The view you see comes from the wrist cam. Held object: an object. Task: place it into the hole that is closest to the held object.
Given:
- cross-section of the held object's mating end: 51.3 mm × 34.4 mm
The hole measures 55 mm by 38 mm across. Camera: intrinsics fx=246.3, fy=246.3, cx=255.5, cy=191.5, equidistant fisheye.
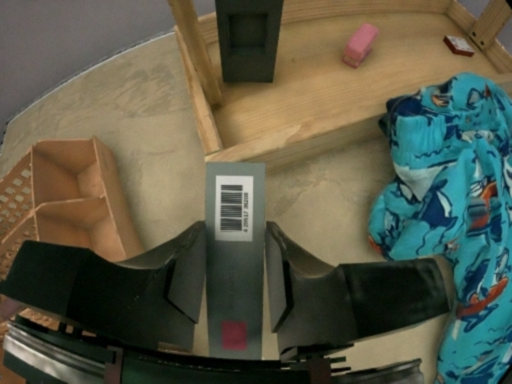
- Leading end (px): (237, 168)
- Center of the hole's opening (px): (247, 35)
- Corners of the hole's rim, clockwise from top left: (226, 13), (268, 13), (265, 55), (229, 55)
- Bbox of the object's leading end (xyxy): [206, 161, 265, 174]
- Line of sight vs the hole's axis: 36.0°
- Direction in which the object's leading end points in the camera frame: [0.02, -1.00, 0.07]
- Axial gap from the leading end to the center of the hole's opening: 143.6 mm
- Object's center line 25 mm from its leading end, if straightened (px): (236, 205)
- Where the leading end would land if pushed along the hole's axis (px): (242, 36)
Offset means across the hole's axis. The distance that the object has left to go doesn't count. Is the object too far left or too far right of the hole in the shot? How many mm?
Left, 5.0 mm
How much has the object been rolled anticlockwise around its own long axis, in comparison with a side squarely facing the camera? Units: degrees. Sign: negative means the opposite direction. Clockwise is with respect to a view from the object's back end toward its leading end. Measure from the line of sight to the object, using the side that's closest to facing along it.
+2.7
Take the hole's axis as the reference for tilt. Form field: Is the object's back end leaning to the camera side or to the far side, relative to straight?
The back end leans 13.6° to the far side.
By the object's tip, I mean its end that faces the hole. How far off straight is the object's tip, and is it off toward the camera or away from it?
13.6°, toward the camera
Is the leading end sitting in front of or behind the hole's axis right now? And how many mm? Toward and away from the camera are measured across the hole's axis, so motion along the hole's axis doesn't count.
1.7 mm behind
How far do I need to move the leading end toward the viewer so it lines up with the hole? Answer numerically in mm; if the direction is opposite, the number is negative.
+1.7
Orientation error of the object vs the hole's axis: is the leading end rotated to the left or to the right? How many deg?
0.9° right
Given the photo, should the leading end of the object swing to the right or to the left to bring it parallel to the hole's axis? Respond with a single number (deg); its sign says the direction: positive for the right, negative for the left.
-0.9
